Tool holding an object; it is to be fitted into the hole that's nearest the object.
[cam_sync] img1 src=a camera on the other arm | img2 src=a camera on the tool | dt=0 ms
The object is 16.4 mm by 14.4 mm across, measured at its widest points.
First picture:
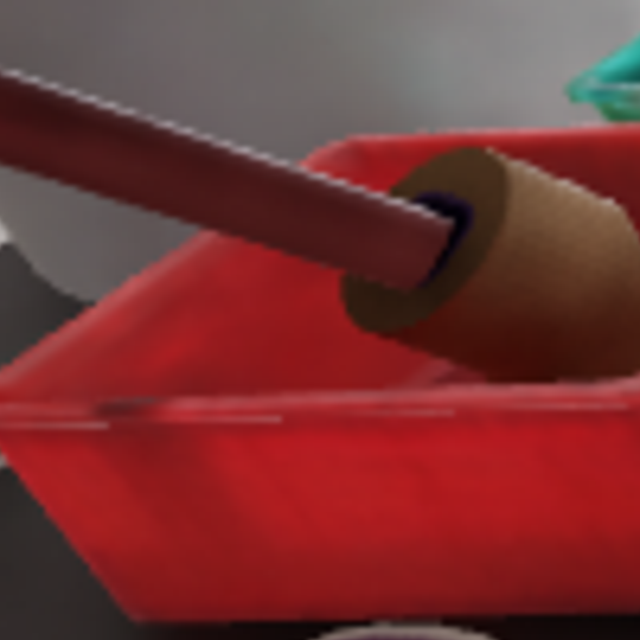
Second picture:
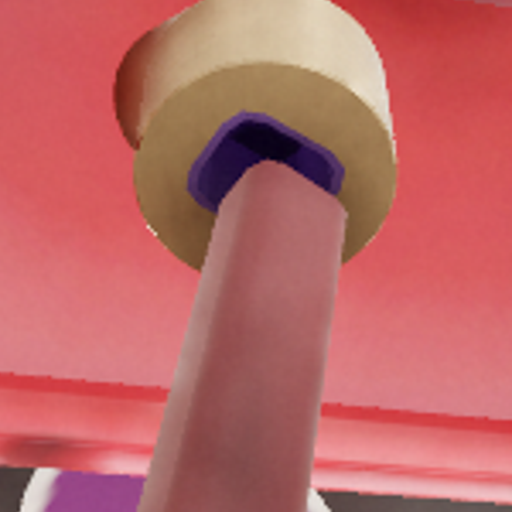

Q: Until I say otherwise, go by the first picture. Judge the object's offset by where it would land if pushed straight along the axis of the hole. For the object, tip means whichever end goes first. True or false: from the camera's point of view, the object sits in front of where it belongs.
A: True
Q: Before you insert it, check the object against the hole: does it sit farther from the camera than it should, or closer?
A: Closer
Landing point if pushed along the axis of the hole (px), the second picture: (281, 205)
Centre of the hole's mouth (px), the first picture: (424, 238)
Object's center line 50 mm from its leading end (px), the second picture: (236, 437)
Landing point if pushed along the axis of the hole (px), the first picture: (430, 255)
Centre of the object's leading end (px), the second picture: (281, 215)
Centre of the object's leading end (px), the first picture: (415, 250)
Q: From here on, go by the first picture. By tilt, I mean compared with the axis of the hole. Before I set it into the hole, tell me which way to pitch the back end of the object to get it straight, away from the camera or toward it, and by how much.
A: Toward the camera by 6°
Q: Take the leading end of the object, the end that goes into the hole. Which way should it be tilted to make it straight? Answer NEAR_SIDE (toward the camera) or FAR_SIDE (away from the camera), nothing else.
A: FAR_SIDE
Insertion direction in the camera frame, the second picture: [-0.02, -0.46, 0.89]
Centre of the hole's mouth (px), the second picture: (265, 179)
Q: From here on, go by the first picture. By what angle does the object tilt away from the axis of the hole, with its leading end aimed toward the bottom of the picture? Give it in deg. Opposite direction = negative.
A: -3
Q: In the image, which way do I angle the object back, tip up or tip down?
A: Tip down
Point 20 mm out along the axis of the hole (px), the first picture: (321, 198)
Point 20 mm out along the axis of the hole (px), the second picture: (265, 255)
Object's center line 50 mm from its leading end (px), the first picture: (119, 154)
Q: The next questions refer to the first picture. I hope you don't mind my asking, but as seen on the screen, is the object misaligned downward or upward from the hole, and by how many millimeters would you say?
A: Downward, 2.5 mm
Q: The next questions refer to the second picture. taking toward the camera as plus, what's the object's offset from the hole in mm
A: -4.5 mm
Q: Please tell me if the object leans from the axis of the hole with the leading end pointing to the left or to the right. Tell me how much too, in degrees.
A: Right, 7 degrees
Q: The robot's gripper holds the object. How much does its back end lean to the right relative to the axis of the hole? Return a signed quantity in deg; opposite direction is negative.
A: -7
